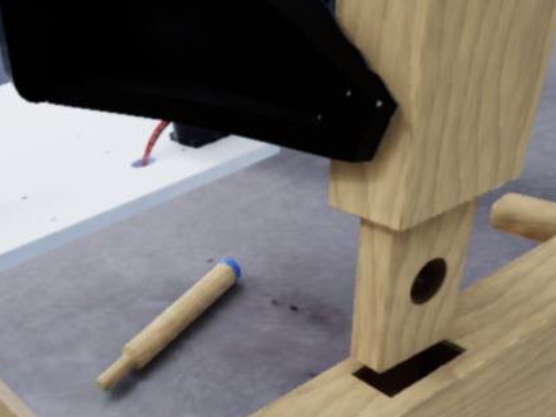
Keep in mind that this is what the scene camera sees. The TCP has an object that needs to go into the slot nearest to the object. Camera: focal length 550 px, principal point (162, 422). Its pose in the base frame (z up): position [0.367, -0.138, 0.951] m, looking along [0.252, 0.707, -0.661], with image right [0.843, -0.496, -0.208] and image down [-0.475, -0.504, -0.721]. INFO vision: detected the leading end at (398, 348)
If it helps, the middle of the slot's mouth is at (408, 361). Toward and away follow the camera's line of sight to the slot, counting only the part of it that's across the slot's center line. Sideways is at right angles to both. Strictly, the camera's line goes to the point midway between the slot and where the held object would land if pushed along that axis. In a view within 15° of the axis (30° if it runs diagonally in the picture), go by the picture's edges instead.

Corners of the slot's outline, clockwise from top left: (353, 373), (424, 330), (465, 349), (391, 396)
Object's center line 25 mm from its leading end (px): (413, 247)
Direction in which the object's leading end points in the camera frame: [0.16, 0.73, 0.66]
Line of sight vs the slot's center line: 52.2 degrees
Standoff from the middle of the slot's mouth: 2.3 mm
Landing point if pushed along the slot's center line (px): (398, 356)
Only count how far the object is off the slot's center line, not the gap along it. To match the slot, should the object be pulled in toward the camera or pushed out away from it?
Pulled in
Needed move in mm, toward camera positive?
2.0 mm
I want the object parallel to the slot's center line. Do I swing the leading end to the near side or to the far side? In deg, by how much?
1.3 degrees to the far side
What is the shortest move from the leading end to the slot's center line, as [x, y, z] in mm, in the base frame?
[0.0, -3.2, 0.0]
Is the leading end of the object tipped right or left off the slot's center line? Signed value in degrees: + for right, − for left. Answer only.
-2.3
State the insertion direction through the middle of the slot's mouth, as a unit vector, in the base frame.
[0.00, 0.00, -1.00]
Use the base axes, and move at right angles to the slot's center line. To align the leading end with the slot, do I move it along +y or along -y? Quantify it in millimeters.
3.2 mm -y
